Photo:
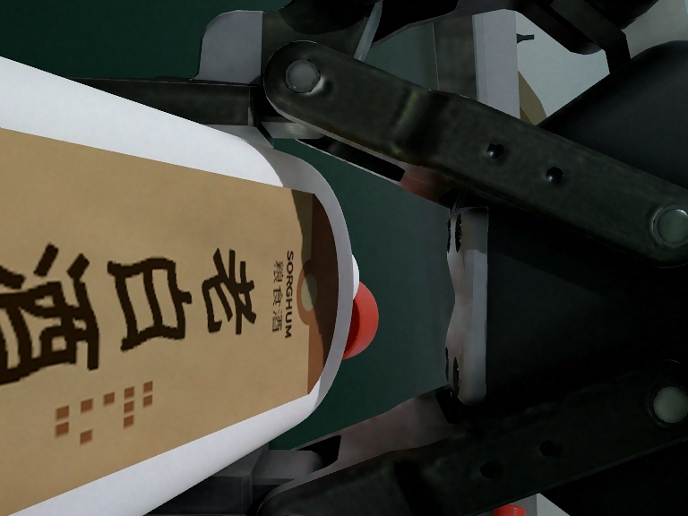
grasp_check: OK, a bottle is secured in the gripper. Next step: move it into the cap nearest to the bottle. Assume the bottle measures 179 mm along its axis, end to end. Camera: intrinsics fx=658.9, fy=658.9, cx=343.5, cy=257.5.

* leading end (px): (323,277)
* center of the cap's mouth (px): (319,319)
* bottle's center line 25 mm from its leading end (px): (288,280)
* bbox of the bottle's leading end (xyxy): [287, 237, 360, 316]
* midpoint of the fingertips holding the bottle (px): (26,292)
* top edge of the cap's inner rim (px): (315,277)
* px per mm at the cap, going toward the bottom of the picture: 3.1
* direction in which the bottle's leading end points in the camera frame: [0.34, 0.00, 0.94]
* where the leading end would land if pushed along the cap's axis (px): (336,276)
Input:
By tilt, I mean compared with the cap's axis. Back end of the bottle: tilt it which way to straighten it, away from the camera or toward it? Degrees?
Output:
Away from the camera, 2.0°
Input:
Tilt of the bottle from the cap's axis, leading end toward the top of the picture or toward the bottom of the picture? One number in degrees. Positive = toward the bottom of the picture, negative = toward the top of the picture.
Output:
-1.6
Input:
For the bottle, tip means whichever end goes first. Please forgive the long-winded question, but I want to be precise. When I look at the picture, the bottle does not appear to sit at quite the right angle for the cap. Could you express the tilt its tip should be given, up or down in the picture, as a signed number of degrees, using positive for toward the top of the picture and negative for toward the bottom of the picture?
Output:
-1.6°
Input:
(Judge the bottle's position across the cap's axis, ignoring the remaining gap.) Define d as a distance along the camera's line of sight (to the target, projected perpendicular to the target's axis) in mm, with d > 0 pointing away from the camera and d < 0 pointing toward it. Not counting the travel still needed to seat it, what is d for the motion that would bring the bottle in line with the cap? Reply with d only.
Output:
7
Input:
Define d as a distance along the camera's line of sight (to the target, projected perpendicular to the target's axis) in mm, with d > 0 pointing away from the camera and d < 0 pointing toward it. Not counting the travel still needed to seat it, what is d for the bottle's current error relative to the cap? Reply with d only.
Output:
-7
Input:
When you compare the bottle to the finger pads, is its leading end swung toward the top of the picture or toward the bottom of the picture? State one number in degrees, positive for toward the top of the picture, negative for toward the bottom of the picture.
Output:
0.4
